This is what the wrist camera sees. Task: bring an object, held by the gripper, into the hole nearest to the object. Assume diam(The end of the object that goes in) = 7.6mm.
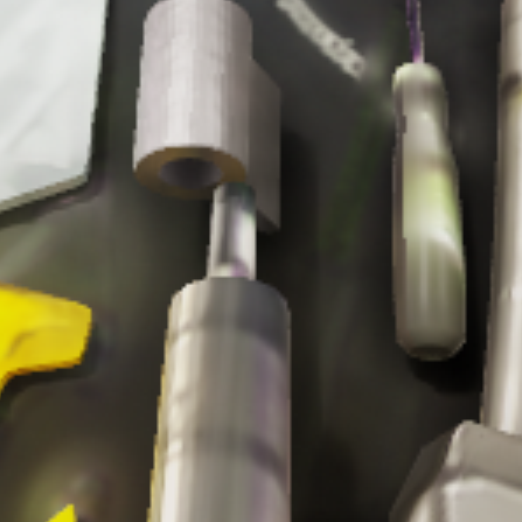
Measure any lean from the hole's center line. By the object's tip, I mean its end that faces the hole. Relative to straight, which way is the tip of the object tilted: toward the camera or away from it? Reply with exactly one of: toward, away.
away
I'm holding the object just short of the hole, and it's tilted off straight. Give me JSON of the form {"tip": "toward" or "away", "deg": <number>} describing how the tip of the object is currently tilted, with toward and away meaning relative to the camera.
{"tip": "away", "deg": 15}
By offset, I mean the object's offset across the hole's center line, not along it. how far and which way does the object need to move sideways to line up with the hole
8 mm left
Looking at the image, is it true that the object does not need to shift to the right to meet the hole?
Yes
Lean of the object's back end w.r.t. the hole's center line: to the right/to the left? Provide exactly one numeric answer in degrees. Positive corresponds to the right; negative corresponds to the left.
-1
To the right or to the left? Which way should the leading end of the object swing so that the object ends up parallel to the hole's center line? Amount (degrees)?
left, 1°
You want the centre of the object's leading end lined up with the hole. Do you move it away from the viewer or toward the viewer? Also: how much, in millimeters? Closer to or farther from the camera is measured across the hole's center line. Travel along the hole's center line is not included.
toward, 4 mm
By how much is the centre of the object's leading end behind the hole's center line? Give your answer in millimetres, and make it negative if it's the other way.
4
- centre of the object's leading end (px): (235, 193)
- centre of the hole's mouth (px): (190, 173)
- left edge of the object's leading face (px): (214, 192)
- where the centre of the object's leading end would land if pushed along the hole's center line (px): (235, 186)
